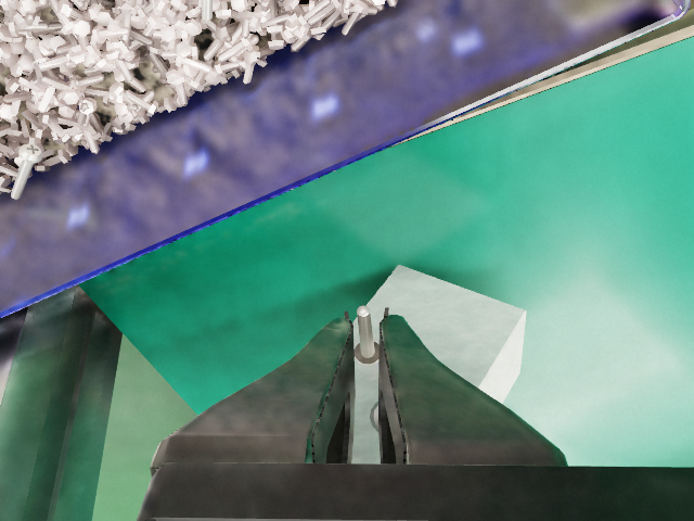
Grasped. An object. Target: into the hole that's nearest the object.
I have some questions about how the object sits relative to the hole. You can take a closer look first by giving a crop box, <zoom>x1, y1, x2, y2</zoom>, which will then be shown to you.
<zoom>270, 230, 500, 460</zoom>
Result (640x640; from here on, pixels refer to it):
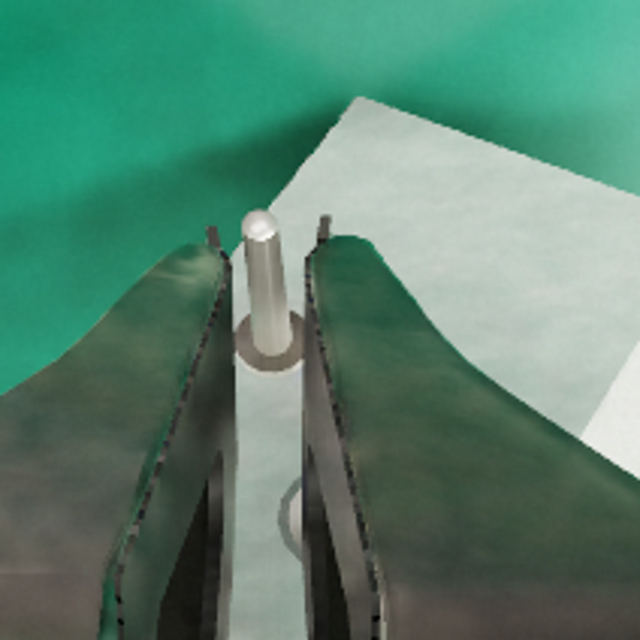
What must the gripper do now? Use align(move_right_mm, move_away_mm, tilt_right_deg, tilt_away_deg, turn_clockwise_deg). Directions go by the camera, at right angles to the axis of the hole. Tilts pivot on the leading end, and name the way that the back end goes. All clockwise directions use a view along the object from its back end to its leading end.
align(4.9, 0.1, 0, 10, 0)
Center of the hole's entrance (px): [348, 516]
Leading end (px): [274, 353]
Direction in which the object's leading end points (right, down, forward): [0.07, 0.59, 0.81]
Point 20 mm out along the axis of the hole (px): [338, 367]
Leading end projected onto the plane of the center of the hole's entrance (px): [290, 521]
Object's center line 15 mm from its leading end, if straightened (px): [261, 223]
